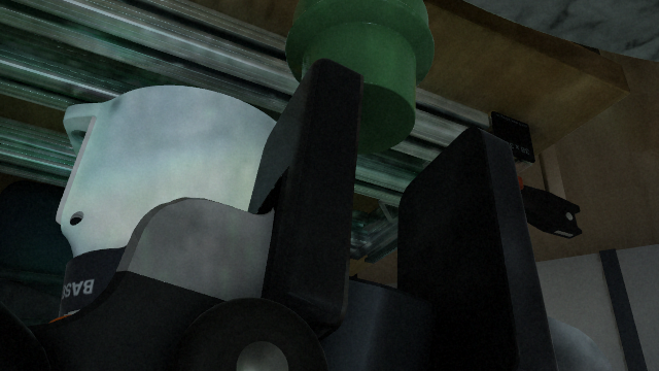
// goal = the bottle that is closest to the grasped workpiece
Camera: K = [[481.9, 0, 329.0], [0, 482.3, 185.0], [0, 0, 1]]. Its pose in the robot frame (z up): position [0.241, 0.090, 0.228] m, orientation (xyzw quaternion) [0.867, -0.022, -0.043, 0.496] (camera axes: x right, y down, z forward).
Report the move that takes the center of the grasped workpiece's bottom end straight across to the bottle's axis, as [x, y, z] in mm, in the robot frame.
[-0.7, -1.6, 0.0]
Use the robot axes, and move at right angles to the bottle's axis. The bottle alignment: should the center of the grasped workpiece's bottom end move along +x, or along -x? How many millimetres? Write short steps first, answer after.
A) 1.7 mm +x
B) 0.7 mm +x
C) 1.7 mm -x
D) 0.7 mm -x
Move right ≈ -0.6 mm, along [1.00, -0.05, 0.00]
Move farther from the camera ≈ 1.6 mm, along [-0.05, -1.00, 0.00]
x: -0.6 × 1.0 + 1.6 × -0.05 = -0.7 mm
Answer: D
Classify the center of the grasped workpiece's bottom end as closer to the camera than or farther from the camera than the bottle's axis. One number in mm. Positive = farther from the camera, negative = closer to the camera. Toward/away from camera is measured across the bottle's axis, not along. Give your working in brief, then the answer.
Leading end at [355, 291], bottle at [356, 122]
Gap along the axis ≈ 30.6 mm
Pushed straight on, it lands at [360, 116]
Its miss has a component of 5.9 px closer to the camera
Scale that way ≈ 3.65 px/mm
Offset = 5.9 / 3.65 = 1.6 mm
Answer: -1.6
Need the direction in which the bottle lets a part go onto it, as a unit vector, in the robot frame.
[0.00, 0.00, -1.00]
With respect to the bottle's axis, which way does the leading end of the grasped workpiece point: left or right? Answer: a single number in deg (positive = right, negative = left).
11
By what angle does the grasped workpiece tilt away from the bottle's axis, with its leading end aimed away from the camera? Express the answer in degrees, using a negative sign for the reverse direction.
-10
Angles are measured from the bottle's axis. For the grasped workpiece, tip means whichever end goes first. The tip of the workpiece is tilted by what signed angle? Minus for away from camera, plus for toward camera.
+10°
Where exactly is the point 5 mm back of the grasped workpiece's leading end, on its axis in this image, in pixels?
[347, 328]
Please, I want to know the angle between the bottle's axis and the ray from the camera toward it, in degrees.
52
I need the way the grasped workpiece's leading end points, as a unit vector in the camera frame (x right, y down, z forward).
[0.23, -0.91, 0.34]
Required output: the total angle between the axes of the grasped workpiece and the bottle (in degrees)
14
